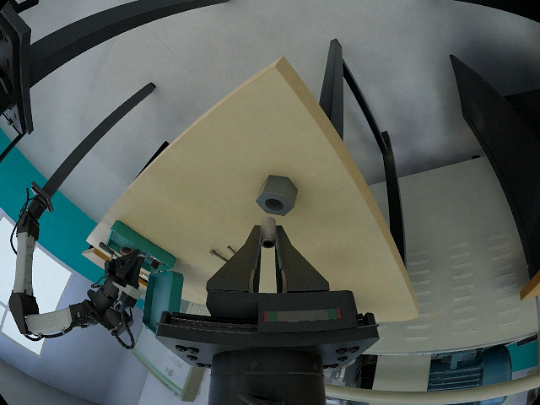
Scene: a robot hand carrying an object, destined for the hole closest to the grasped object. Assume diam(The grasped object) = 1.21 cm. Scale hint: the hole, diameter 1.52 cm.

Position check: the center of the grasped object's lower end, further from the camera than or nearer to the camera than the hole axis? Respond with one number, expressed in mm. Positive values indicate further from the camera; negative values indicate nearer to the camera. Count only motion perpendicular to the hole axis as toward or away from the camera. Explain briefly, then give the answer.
Leading end at (268, 220), hole at (274, 204)
Gap along the axis ≈ 12.5 mm
Pushed straight in, it lands at (272, 208)
Its miss has a component of 4.0 px further from the camera
Scale that way ≈ 0.71 px/mm
Offset = 4.0 / 0.71 = 5.6 mm
Answer: +5.6
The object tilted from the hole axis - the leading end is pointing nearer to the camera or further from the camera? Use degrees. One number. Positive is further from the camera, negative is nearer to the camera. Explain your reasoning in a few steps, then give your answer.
If it were straight, the object would be seen about 59° from end-on
It's seen about 48° from end-on
Its tail end leans 59 - 48 = 11° nearer to the camera, so its leading end points further from the camera
Answer: +11
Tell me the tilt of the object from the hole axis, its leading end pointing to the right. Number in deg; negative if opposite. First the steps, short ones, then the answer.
Leading end at (268, 220)
20 mm back along its center line: (268, 241)
If it were straight, that would be at (261, 242)
The difference has a component of 6.0 px to the right
At about 1.36 px/mm, that's 6.0 / 1.36 = 4.4 mm
Its tail end leans asin(4.4 / 20) = 13° that way, so its leading end points to the left
Answer: -13
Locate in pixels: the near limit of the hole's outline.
(275, 199)
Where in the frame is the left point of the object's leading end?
(260, 219)
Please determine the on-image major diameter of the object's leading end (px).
15
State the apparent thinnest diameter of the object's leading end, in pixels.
10
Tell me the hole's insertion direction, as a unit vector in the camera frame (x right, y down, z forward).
[0.25, -0.77, 0.58]
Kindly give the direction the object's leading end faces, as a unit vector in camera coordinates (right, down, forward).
[0.00, -0.69, 0.72]
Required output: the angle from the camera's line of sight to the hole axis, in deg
54
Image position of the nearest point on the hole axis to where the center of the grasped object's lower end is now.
(270, 217)
